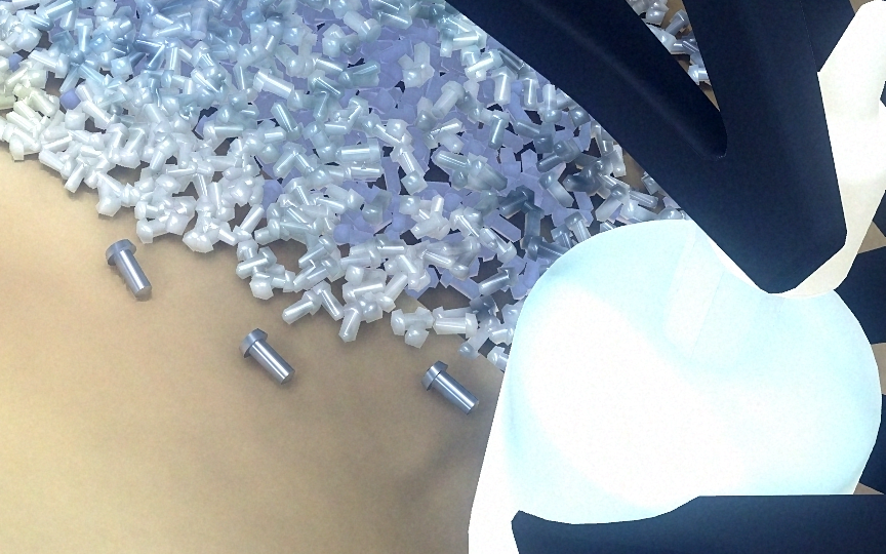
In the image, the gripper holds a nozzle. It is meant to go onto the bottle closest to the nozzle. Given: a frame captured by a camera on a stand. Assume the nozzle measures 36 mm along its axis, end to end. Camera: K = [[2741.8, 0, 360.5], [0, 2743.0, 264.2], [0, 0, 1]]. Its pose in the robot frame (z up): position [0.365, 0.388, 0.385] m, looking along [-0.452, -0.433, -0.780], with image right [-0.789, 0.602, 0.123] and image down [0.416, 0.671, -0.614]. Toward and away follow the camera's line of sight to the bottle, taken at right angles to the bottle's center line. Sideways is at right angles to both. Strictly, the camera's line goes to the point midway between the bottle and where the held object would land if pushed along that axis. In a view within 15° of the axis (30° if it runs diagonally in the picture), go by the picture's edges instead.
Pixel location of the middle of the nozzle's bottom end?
(778, 240)
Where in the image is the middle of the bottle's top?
(748, 235)
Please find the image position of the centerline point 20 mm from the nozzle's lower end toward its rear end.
(839, 120)
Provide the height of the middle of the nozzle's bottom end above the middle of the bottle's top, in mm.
1.9
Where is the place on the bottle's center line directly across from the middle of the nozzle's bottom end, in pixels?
(752, 224)
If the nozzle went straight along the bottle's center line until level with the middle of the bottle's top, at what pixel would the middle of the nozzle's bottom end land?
(774, 250)
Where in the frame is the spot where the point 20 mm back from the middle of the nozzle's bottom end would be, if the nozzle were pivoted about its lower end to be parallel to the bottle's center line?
(823, 125)
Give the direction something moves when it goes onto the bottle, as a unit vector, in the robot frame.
[0.00, 0.00, -1.00]
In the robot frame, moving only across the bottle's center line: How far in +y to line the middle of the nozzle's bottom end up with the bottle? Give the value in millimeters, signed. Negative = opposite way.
-3.3
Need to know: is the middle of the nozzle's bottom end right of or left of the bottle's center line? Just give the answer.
right
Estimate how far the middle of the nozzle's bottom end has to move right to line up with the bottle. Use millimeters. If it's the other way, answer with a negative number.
-3.4
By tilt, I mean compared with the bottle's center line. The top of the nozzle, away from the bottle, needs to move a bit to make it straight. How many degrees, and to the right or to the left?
4° to the left
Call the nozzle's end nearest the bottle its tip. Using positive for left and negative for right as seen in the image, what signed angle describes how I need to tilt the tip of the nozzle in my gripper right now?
-4°
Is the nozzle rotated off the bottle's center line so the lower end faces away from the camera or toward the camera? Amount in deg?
4° toward
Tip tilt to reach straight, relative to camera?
4° away from the camera.
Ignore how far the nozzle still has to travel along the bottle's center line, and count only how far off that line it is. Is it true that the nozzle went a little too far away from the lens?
No
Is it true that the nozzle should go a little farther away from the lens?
Yes
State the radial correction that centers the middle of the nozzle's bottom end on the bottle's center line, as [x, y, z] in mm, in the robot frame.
[1.1, -3.3, 0.0]
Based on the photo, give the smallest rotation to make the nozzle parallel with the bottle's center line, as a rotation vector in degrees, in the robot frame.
[1, 6, 0]
